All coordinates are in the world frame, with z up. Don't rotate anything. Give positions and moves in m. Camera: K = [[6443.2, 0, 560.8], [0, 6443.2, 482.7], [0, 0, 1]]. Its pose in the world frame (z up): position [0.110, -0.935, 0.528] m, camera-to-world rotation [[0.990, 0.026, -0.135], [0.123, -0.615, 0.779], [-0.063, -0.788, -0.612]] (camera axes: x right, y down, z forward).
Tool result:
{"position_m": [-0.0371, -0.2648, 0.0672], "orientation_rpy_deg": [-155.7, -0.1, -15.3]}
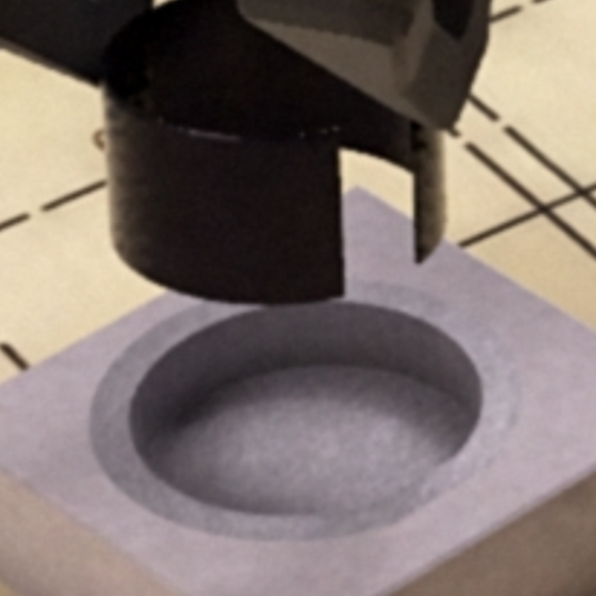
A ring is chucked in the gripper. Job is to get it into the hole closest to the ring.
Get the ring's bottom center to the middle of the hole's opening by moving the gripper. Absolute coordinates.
[-0.0354, -0.2681, 0.0400]
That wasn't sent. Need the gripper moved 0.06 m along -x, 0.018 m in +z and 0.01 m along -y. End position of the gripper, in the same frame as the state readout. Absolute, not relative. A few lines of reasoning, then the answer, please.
Now at [-0.0371, -0.2648, 0.0672]
Move by [-0.0600, -0.0100, 0.0180]
x: -0.0371 - 0.0600 = -0.0971
y: -0.2648 - 0.0100 = -0.2748
z: 0.0672 + 0.0180 = 0.0852
=> [-0.0971, -0.2748, 0.0852]
